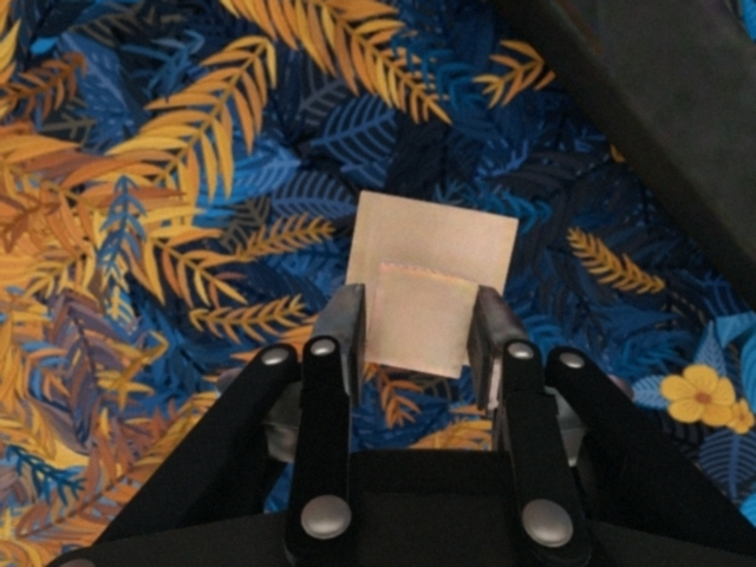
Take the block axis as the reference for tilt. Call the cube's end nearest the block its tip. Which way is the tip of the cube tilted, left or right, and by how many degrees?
Right, 5 degrees
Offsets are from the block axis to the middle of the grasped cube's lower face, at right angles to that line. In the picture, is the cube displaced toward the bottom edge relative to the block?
Yes
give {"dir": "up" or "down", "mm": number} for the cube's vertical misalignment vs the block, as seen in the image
{"dir": "down", "mm": 5.8}
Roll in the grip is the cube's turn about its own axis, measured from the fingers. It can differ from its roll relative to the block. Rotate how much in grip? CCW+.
+10°
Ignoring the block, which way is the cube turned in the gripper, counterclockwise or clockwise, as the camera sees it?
It's turned clockwise in the gripper.
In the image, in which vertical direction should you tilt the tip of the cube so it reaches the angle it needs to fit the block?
Up
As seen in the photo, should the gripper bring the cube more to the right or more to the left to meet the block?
It should bring it more to the right.
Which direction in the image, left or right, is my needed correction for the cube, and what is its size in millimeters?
Right, 4.2 mm
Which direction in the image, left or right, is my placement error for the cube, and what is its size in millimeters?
Left, 4.2 mm
